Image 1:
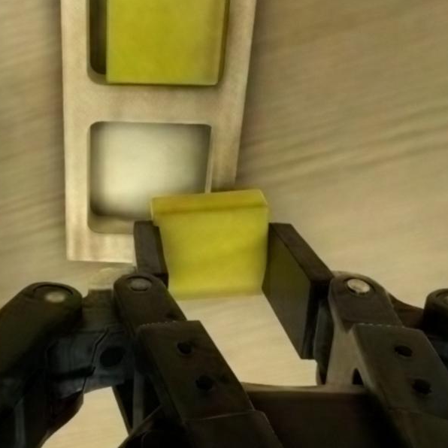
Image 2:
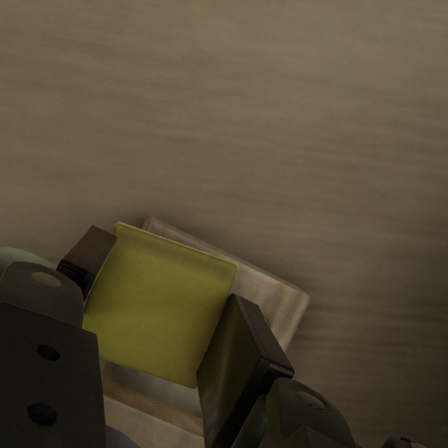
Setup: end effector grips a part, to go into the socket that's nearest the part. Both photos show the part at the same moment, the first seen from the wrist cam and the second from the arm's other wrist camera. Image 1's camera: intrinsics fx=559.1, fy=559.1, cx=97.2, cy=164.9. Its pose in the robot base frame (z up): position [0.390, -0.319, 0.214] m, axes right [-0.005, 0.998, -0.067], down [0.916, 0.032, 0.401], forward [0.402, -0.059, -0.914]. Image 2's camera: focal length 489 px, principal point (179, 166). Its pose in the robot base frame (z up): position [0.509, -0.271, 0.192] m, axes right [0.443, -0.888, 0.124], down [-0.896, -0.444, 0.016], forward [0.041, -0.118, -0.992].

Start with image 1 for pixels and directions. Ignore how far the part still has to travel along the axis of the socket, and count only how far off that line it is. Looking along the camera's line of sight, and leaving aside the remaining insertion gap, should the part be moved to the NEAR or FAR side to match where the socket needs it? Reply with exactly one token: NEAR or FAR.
NEAR
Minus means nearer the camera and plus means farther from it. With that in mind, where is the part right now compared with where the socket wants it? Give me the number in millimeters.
+16.4 mm
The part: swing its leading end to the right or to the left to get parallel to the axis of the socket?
Right
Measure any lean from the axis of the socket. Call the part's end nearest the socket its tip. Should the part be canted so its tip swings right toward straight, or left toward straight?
Right
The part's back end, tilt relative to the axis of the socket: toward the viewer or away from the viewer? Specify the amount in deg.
Away, 4°
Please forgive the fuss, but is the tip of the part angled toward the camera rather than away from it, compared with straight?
Yes
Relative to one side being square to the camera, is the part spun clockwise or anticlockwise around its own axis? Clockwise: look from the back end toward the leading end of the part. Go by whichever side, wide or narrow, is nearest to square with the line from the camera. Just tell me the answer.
Clockwise
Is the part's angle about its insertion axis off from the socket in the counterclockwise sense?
Yes.
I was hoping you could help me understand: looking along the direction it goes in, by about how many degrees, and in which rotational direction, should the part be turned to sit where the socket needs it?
6° clockwise
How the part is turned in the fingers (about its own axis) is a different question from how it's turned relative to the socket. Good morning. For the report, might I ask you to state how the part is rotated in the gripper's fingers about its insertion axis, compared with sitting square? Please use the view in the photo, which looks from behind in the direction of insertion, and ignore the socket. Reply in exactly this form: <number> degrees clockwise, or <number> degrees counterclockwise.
6 degrees counterclockwise
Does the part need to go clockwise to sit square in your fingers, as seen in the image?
Yes
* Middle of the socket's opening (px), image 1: (149, 181)
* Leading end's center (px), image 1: (206, 236)
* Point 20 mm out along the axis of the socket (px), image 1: (150, 211)
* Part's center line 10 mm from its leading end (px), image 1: (211, 255)
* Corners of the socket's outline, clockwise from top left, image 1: (86, 120), (217, 124), (207, 237), (87, 232)
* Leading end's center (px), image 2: (153, 297)
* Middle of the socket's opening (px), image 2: (186, 355)
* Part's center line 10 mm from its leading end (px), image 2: (156, 306)
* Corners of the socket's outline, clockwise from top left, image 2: (154, 265), (274, 321), (216, 443), (93, 391)
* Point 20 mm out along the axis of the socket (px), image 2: (196, 387)
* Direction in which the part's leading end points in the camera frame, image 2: [-0.11, 0.06, 0.99]
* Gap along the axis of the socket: 0.99 cm
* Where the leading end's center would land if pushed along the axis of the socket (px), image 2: (151, 288)
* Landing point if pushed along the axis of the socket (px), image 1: (202, 220)
